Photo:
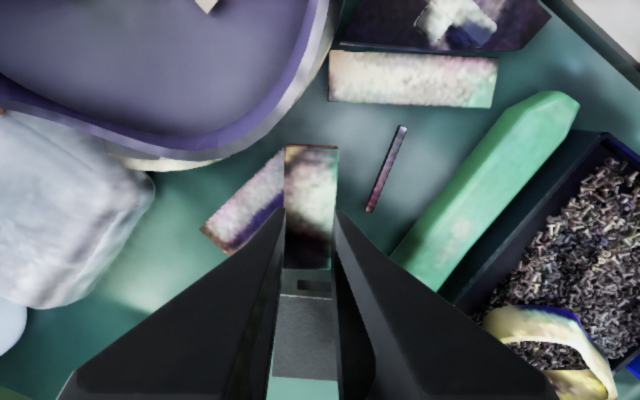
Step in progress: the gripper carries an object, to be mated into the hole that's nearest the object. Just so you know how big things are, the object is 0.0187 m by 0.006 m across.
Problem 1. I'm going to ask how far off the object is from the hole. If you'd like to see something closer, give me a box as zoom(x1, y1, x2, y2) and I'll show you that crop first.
zoom(180, 100, 390, 310)
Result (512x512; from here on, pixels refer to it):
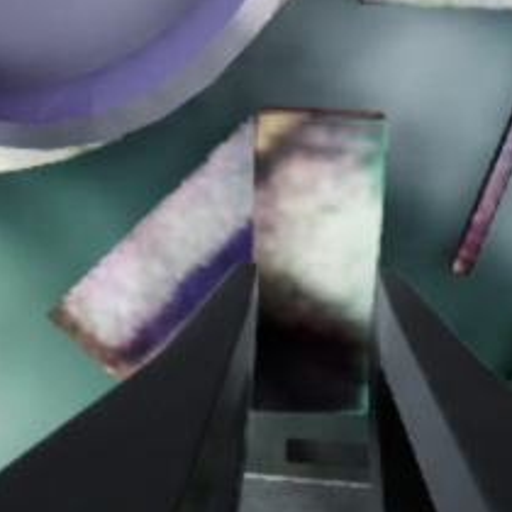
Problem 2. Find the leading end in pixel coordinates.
(309, 404)
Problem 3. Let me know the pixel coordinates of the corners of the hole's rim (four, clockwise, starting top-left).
(286, 437), (400, 447), (404, 472), (283, 461)
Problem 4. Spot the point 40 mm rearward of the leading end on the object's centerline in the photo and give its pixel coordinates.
(319, 160)
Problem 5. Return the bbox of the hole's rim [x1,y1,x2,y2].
[283, 437, 404, 472]
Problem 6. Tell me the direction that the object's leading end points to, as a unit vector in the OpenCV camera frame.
[-0.05, 0.95, 0.30]
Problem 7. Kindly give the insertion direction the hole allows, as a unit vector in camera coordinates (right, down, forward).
[-0.11, 0.95, 0.30]
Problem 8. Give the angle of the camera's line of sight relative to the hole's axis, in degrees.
57°
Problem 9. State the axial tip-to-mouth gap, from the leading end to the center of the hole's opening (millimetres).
9 mm
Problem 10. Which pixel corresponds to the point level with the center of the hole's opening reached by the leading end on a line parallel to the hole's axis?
(303, 452)
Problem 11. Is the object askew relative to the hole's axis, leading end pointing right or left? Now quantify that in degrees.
right, 3°
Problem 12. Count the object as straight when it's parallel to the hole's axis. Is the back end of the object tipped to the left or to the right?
left
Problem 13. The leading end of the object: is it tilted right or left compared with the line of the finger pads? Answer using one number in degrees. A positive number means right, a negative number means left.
1
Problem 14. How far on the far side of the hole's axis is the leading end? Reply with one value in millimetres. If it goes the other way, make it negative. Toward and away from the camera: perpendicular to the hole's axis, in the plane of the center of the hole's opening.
-1
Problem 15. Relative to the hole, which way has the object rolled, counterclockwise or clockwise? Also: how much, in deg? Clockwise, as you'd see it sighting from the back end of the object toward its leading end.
counterclockwise, 1°
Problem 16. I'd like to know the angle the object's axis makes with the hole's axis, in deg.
3°
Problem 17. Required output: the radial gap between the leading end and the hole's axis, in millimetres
7 mm
